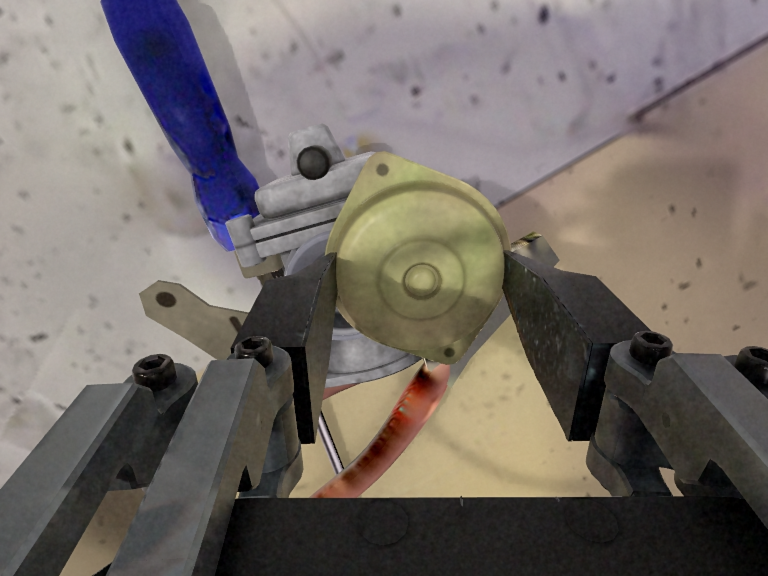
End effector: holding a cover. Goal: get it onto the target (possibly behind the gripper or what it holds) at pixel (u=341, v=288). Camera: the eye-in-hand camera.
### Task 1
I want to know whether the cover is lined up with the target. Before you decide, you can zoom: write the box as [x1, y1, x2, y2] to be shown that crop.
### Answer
[180, 0, 610, 430]
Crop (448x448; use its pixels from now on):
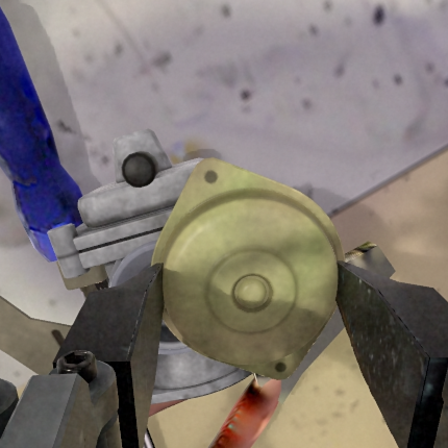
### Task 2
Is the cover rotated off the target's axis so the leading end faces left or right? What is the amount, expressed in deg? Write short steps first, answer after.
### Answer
Leading end at (248, 278)
10 mm back along its center line: (251, 291)
If it were straight, that would be at (251, 289)
The difference has a component of 0.3 px left
At about 3.98 px/mm, that's 0.3 / 3.98 = 0.1 mm
Its tail end leans asin(0.1 / 10) = 1° that way, so its leading end points right
Final answer: right, 1°
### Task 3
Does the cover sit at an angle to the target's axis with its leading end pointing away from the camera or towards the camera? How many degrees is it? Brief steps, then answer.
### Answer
Leading end at (248, 278)
10 mm back along its center line: (251, 291)
If it were straight, that would be at (251, 289)
The difference has a component of 2.1 px away from the camera
At about 3.8 px/mm, that's 2.1 / 3.8 = 0.6 mm
Its tail end leans asin(0.6 / 10) = 3° that way, so its leading end points towards the camera
Final answer: towards, 3°
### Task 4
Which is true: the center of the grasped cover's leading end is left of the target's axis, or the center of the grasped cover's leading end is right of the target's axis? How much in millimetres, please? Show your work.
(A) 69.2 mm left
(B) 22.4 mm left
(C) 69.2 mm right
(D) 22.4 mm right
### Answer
Leading end at (248, 278), target at (168, 301)
Gap along the axis ≈ 5.9 mm
Pushed straight on, it lands at (246, 272)
Its miss has a component of 78.9 px right
Scale that way ≈ 3.53 px/mm
Offset = 78.9 / 3.53 = 22.4 mm
Final answer: D
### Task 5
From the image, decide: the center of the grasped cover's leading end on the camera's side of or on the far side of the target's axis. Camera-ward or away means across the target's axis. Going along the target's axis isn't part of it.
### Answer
camera's side
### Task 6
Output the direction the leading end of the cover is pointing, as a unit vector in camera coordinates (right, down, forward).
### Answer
[-0.02, -0.37, 0.93]
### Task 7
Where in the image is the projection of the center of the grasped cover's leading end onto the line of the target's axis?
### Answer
(167, 307)
